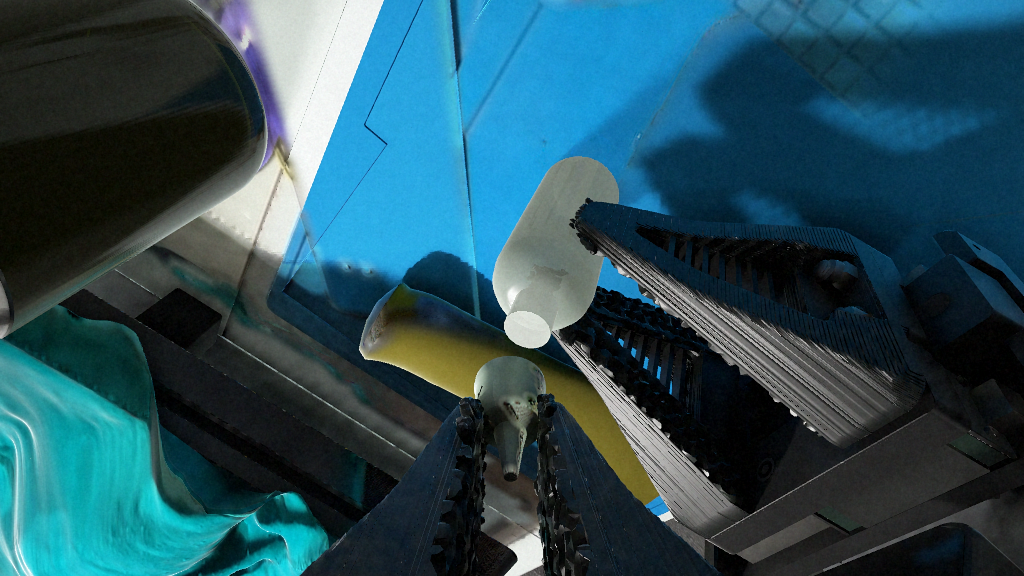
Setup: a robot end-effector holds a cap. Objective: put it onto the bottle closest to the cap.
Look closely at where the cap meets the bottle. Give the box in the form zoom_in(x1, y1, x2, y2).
zoom_in(360, 270, 650, 560)
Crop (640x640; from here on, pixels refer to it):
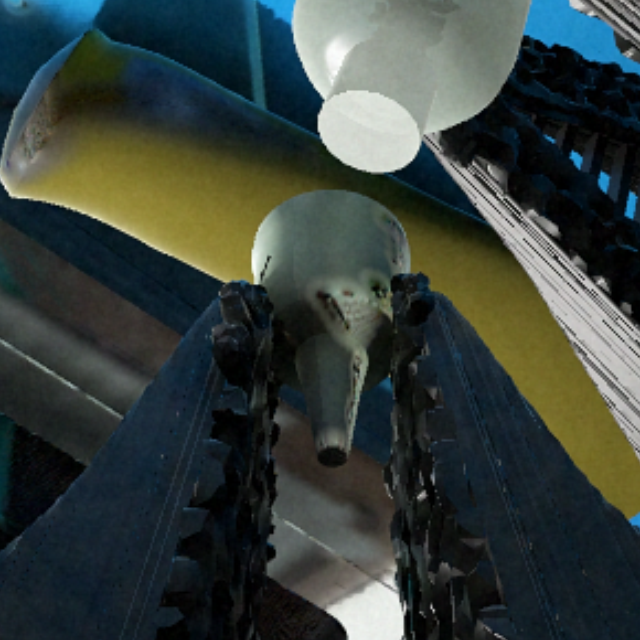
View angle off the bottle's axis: 43°
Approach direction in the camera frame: [0.27, -0.57, 0.78]

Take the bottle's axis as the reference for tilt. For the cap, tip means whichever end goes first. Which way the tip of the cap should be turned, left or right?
It should be turned to the right.

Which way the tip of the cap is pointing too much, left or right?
It points too much to the left.
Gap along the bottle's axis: 14.1 mm
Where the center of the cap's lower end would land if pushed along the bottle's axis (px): (368, 156)
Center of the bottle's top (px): (368, 132)
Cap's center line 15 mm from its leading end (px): (331, 370)

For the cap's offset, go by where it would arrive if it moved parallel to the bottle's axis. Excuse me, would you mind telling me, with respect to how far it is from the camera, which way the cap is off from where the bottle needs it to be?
Too far from the camera

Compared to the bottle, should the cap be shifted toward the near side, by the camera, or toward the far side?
Toward the near side, 3.1 mm.
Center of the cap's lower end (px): (331, 252)

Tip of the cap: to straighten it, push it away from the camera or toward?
Toward

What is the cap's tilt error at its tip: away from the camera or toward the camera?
The tip is off by 11° away from the camera.
